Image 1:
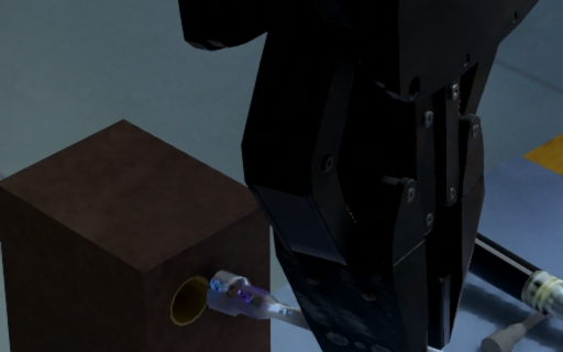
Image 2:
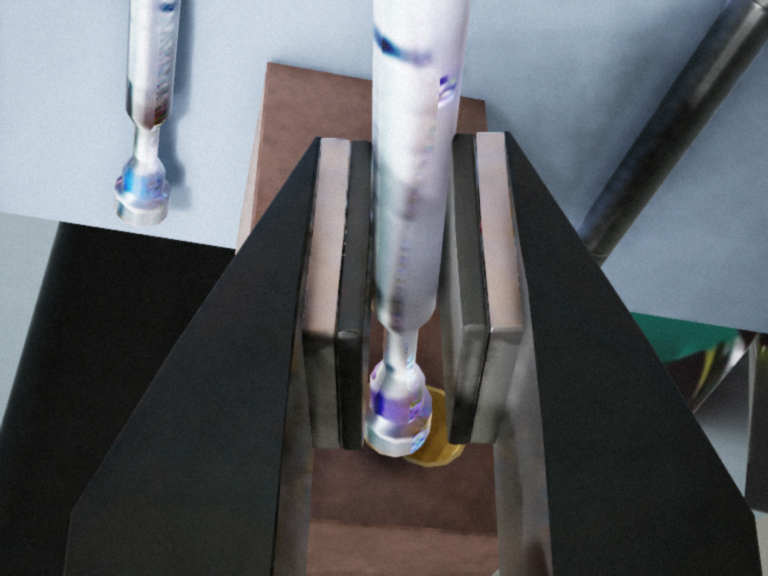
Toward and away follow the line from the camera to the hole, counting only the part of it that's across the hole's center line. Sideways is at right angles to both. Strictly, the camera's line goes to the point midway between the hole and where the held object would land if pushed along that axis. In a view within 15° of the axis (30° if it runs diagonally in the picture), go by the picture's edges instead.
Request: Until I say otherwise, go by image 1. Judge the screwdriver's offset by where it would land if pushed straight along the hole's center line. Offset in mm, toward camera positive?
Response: -2.0 mm
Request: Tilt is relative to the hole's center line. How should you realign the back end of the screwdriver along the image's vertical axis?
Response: Tilt it down
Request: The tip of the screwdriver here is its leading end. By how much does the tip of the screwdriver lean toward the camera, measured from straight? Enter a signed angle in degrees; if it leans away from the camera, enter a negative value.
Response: 7°
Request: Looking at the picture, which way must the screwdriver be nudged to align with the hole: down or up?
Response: Down
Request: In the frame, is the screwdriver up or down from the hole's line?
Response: It's up from the line in the frame.
